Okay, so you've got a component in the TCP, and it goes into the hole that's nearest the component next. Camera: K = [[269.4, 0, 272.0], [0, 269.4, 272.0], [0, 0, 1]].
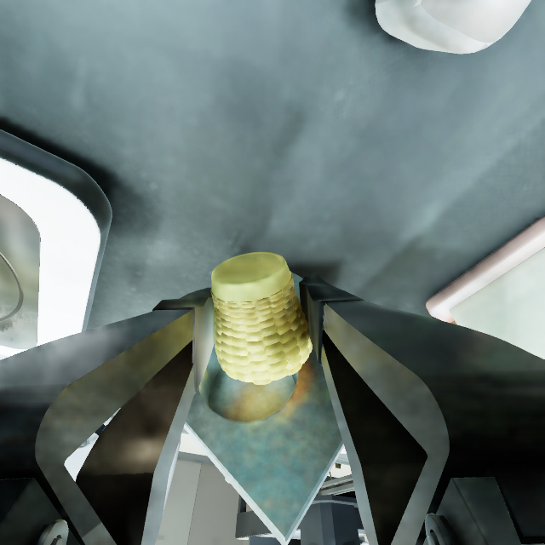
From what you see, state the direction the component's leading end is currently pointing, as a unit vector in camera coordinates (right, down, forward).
[0.15, 0.89, 0.44]

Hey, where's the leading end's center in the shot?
[265, 348]

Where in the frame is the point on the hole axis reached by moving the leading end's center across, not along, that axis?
[247, 360]

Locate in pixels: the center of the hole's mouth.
[248, 368]

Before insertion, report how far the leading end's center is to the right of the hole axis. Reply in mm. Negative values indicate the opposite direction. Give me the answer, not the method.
7.9

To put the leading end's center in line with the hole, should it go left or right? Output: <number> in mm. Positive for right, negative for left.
-7.9

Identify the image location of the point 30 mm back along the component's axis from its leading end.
[252, 284]

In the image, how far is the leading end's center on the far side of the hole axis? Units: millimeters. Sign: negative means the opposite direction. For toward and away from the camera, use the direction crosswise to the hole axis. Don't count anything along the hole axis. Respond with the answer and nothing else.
4.5

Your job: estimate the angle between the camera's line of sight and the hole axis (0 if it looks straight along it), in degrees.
29 degrees

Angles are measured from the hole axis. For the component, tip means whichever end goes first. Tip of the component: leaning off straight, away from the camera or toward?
Toward

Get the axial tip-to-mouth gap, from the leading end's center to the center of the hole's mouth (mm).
6.1 mm

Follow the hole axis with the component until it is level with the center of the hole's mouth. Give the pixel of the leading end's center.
[266, 355]

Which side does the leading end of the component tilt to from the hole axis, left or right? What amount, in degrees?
Right, 5 degrees

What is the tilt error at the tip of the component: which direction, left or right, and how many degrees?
Right, 5°

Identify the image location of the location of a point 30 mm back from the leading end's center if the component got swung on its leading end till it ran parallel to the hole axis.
[261, 298]

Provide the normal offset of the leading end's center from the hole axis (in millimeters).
9.1 mm
